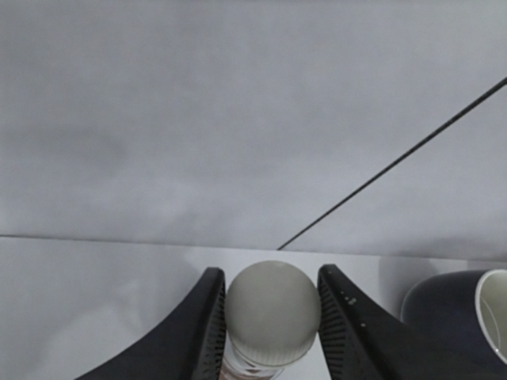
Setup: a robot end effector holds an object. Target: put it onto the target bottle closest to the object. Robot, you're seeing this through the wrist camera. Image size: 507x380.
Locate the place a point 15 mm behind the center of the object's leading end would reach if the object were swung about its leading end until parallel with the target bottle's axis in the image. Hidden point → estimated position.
(288, 316)
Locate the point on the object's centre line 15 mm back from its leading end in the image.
(272, 302)
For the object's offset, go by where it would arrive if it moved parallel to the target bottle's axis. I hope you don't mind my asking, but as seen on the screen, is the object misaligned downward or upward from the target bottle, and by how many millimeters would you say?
Upward, 5.0 mm
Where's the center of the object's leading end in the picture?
(271, 320)
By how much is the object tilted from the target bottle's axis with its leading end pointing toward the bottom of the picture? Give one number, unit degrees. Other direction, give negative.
20
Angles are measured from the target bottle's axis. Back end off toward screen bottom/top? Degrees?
Toward screen top, 20°
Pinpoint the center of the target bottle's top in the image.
(263, 337)
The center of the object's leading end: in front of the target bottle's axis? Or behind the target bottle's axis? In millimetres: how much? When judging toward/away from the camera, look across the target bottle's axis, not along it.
behind, 0.7 mm
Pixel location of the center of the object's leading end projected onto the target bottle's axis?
(272, 336)
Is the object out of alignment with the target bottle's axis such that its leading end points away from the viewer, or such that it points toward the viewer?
away
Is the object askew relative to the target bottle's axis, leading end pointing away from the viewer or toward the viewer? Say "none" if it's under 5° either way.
away
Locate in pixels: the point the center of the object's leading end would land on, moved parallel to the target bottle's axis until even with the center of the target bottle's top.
(262, 323)
